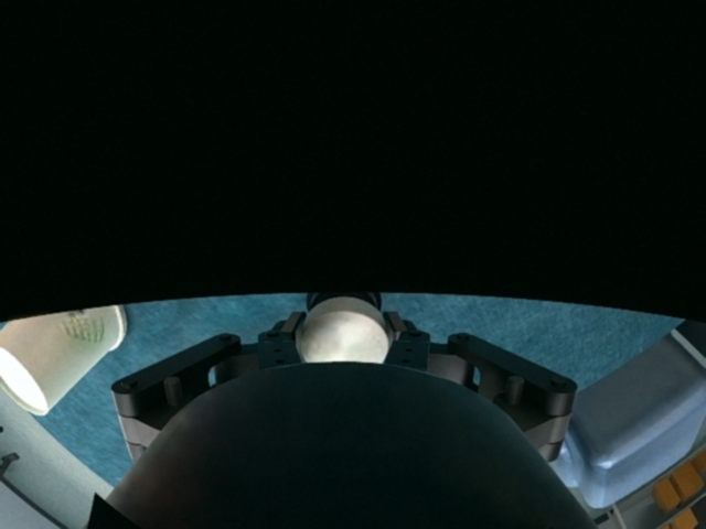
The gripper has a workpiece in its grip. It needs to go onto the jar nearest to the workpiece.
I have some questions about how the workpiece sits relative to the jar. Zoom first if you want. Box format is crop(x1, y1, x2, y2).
crop(280, 250, 410, 380)
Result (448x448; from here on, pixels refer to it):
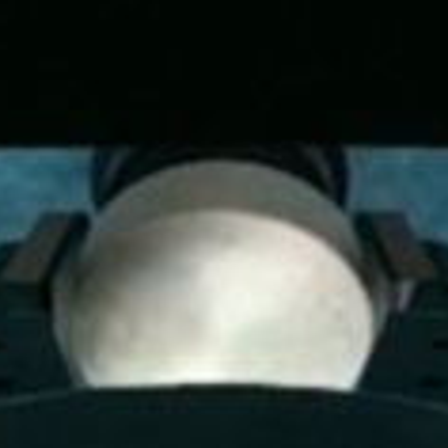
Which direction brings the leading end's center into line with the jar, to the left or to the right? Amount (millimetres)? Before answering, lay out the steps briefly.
Leading end at (221, 281), jar at (217, 234)
Gap along the axis ≈ 8.8 mm
Pushed straight on, it lands at (222, 245)
Its miss has a component of 4.4 px to the right
Scale that way ≈ 6.92 px/mm
Offset = 4.4 / 6.92 = 0.6 mm
So: left, 0.6 mm
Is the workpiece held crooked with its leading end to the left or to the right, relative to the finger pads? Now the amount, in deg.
0°
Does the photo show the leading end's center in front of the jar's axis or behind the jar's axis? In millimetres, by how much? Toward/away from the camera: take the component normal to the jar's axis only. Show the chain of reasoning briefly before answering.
Leading end at (221, 281), jar at (217, 234)
Gap along the axis ≈ 8.8 mm
Pushed straight on, it lands at (222, 245)
Its miss has a component of 11.3 px away from the viewer
Scale that way ≈ 5.71 px/mm
Offset = 11.3 / 5.71 = 2.0 mm
So: behind, 2.0 mm
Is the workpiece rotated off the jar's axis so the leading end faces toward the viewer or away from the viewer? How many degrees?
toward, 1°
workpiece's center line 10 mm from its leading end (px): (221, 326)
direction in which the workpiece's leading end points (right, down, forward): [-0.02, -0.44, 0.90]
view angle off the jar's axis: 34°
